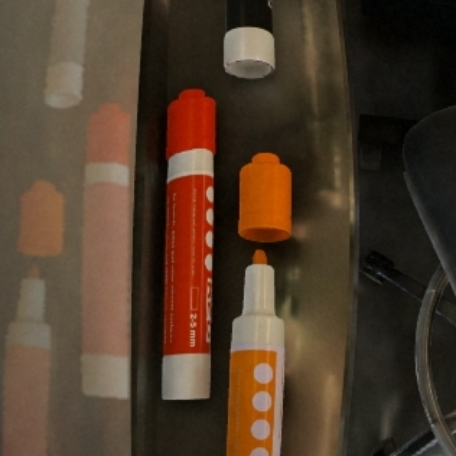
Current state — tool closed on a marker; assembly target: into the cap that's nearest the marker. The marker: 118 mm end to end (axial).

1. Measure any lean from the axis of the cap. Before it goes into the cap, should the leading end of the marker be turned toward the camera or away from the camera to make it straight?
toward
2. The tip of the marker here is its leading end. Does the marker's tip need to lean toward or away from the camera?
It needs to lean toward the camera.
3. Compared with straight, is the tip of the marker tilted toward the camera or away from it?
The tip is tilted 6° away from the camera.
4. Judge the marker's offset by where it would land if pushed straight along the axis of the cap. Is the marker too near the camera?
Yes
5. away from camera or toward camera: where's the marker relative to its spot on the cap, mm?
toward camera, 4.3 mm
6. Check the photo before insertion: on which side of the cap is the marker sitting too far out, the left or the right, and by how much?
The left, 1.6 mm
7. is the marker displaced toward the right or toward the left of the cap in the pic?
toward the left
